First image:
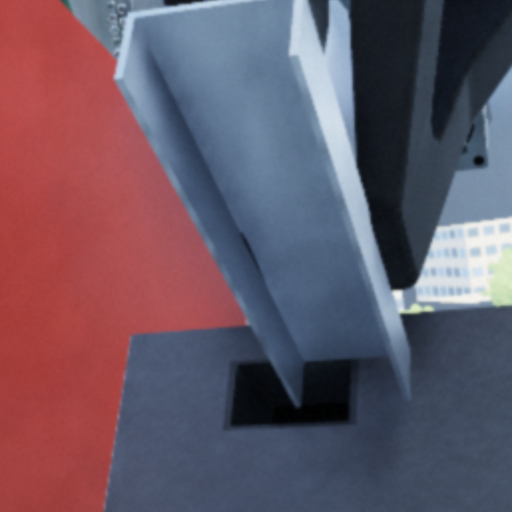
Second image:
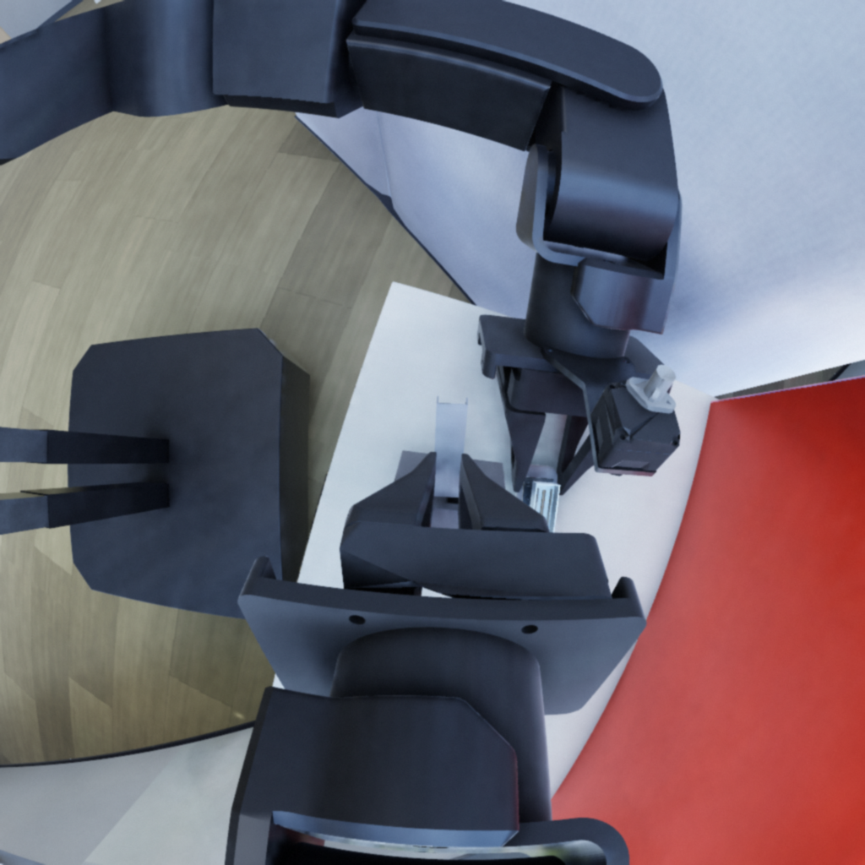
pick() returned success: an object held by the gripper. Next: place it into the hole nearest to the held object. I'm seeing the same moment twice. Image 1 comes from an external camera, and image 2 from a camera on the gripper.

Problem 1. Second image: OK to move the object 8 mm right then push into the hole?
Not yet. Swing the object's rear end 3.2° right and 4.9° away from the camera, pivoting on its leading end. Then make that move, and slide it straight in.
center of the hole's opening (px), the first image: (290, 391)
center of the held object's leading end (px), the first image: (353, 378)
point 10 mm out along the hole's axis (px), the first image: (262, 357)
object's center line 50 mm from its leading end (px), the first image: (213, 43)
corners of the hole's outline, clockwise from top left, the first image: (236, 364), (351, 356), (348, 420), (230, 426)
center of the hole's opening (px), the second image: (462, 499)
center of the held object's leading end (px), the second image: (446, 492)
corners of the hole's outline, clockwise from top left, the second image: (448, 492), (476, 496), (476, 506), (447, 502)
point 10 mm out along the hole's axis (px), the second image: (465, 482)
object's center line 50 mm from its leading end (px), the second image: (452, 402)
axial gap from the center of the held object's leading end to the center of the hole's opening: 3 mm
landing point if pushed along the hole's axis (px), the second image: (445, 497)
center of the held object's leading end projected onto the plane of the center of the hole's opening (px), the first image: (359, 388)
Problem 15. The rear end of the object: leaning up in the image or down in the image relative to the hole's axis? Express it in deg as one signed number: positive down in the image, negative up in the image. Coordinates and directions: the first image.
-4.5
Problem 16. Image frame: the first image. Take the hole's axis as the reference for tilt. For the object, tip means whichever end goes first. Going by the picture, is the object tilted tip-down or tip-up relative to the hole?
tip-down
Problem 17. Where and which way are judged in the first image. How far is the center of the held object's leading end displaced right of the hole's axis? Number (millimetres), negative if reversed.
8
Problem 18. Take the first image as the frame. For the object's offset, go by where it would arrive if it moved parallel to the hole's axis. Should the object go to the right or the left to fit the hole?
It should go to the left.
